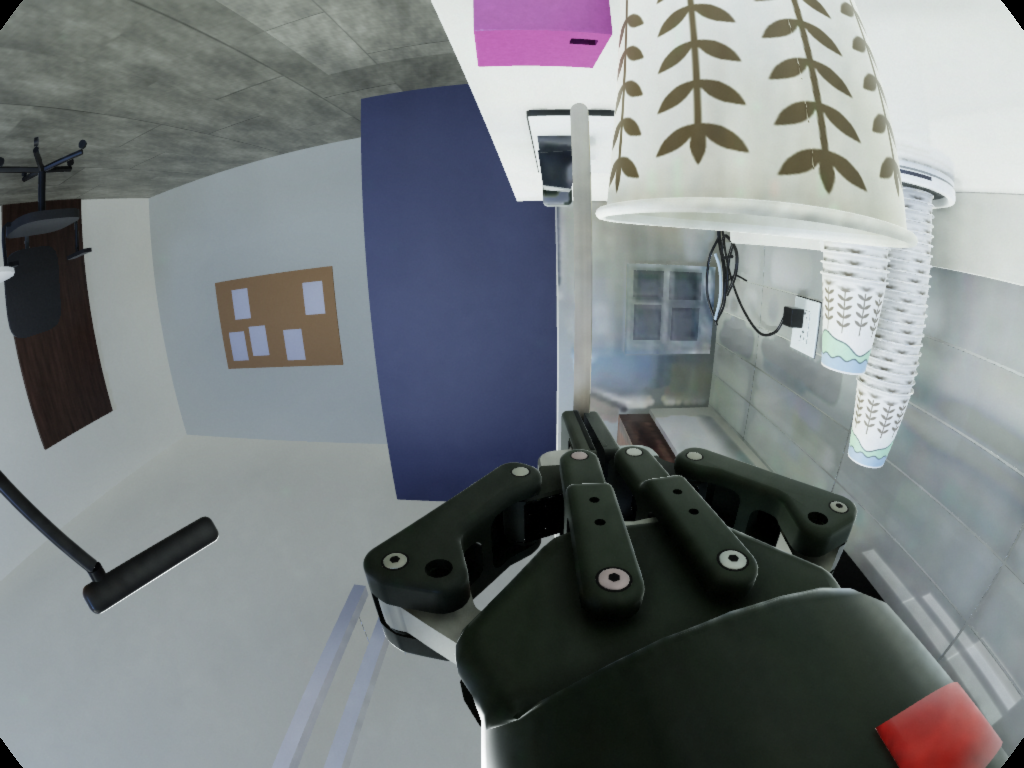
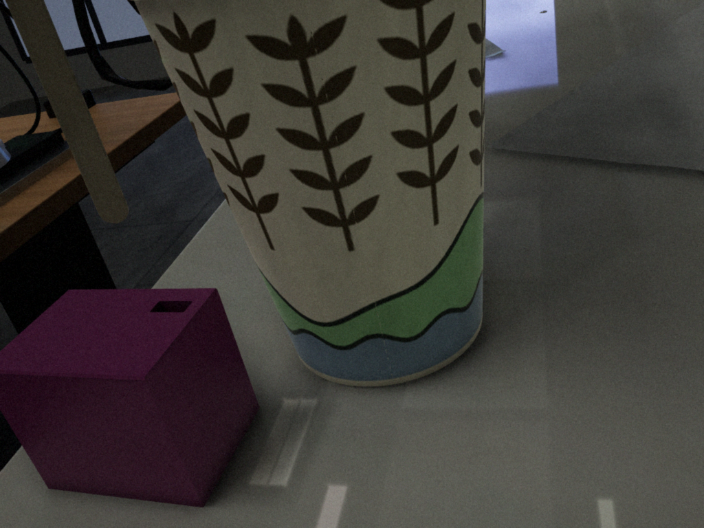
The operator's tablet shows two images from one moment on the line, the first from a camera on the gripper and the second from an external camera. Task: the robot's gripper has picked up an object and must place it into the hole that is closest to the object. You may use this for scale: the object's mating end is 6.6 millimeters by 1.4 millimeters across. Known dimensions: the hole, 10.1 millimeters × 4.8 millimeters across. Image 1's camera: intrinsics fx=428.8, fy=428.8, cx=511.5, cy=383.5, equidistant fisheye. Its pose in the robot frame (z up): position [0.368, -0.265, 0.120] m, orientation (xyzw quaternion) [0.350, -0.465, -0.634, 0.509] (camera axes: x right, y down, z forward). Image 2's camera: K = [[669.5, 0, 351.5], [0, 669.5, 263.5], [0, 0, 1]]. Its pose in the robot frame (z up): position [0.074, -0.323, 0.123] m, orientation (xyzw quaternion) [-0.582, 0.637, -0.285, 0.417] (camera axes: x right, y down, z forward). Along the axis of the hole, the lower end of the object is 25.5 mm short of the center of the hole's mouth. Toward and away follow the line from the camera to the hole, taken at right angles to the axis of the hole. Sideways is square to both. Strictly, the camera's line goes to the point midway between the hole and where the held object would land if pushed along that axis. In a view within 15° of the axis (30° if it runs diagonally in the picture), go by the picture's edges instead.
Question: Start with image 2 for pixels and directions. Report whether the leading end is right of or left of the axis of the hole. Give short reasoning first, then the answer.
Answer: Leading end at (118, 222), hole at (171, 306)
Gap along the axis ≈ 25.5 mm
Pushed straight in, it lands at (156, 312)
Its miss has a component of 15.6 px left
Scale that way ≈ 4.18 px/mm
Offset = 15.6 / 4.18 = 3.7 mm
Answer: Left

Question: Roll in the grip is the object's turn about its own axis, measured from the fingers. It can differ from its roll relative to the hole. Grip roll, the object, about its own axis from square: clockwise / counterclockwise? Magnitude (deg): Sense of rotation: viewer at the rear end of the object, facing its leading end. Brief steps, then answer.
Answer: Across its leading end, its midline runs from (106, 225) to (130, 219)
Square in the fingers, that would run from (108, 222) to (128, 221)
So it's rolled about 26° counterclockwise
Answer: Counterclockwise, 26°

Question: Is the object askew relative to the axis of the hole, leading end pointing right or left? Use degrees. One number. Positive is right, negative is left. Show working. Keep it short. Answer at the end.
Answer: Leading end at (118, 222)
30 mm back along its center line: (64, 95)
If it were straight, that would be at (65, 94)
The difference has a component of 0.5 px left
At about 5.06 px/mm, that's 0.5 / 5.06 = 0.1 mm
Its rear end leans asin(0.1 / 30) = 0° that way
Answer: 0

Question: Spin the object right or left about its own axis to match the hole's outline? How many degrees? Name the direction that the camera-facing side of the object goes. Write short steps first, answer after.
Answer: Across its leading end, its midline runs from (106, 225) to (130, 219)
Matched to the hole, that would run from (108, 222) to (128, 221)
So it's rolled about 26° right
Answer: Left, 26°
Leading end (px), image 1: (578, 103)
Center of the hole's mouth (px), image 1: (583, 41)
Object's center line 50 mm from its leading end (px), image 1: (582, 234)
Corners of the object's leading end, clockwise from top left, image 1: (570, 103), (585, 102), (586, 103), (571, 104)
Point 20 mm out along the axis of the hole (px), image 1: (586, 88)
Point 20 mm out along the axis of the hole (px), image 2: (142, 237)
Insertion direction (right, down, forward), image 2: [0.20, 0.85, 0.49]
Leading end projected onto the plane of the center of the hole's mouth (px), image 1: (575, 44)
